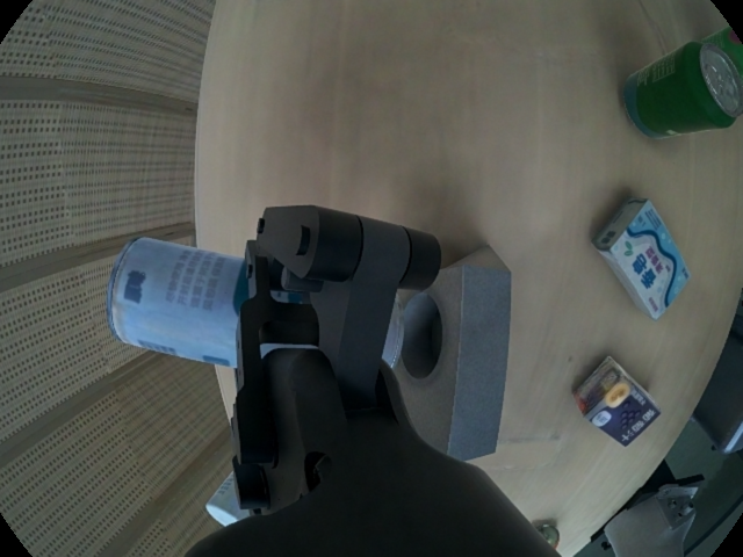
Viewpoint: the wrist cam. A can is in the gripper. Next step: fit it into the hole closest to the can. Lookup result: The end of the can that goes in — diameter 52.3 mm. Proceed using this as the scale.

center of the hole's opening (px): (418, 335)
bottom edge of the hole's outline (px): (416, 378)
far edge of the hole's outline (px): (399, 335)
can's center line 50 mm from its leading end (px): (287, 321)
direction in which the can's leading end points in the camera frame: [0.93, 0.19, 0.33]
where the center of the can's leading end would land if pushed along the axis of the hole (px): (430, 337)
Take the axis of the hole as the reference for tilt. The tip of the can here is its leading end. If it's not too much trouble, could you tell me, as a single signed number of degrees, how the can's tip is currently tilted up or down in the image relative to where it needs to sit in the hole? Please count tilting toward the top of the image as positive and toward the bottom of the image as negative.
-5.1°
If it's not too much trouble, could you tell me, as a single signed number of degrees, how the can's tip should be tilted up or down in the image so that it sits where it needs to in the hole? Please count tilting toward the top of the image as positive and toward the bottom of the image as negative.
+5.1°
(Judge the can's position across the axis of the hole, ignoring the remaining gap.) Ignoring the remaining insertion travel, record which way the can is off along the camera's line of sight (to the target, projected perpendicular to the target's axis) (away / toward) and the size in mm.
Toward, 14 mm
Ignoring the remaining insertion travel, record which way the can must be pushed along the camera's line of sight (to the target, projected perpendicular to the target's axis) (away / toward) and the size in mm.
Away, 14 mm
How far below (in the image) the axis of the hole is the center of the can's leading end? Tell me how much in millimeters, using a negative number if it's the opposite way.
+1
